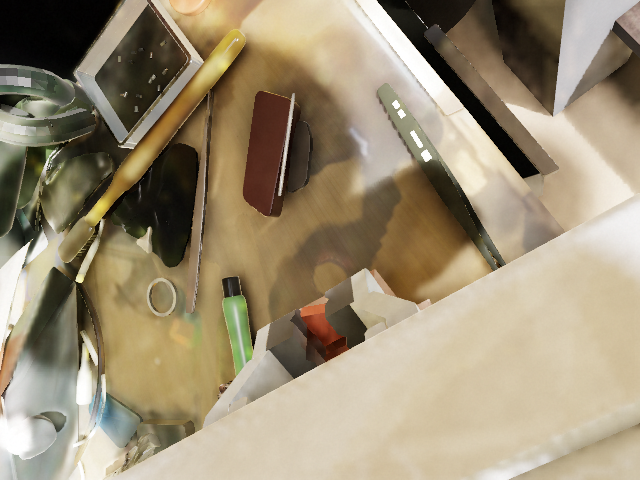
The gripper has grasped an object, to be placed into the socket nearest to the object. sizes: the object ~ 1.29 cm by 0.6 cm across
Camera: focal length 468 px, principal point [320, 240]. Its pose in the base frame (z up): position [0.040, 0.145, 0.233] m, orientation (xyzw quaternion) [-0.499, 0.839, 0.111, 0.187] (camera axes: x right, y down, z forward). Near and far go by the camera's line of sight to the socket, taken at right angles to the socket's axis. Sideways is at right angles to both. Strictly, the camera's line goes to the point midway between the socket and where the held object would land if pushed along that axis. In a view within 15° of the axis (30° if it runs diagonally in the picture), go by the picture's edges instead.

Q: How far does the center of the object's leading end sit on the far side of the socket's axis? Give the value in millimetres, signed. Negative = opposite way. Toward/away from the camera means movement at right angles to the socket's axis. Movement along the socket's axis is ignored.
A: -3
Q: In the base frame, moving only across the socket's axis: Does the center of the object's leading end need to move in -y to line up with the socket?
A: no
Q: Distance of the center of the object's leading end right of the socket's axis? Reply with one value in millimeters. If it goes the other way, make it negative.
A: 1
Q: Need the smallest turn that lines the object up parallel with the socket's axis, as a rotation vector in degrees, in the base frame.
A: [0, 2, 0]
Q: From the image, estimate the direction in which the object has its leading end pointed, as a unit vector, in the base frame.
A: [-0.82, 0.00, -0.57]
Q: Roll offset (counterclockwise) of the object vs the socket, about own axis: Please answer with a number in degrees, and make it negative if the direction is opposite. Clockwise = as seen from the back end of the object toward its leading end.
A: 3
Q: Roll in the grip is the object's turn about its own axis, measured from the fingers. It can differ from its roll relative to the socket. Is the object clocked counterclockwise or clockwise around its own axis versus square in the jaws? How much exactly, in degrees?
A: clockwise, 6°
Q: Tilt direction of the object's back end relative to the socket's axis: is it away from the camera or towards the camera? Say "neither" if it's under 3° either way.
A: neither
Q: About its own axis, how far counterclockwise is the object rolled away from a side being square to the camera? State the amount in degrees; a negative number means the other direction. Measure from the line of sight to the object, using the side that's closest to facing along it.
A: -28
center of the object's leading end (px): [339, 334]
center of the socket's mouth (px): [340, 339]
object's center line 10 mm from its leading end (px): [321, 314]
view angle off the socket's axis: 60°
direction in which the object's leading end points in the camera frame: [0.60, 0.72, 0.35]
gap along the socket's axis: 3 mm
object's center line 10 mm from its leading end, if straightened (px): [321, 313]
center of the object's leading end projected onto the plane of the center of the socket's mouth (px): [345, 341]
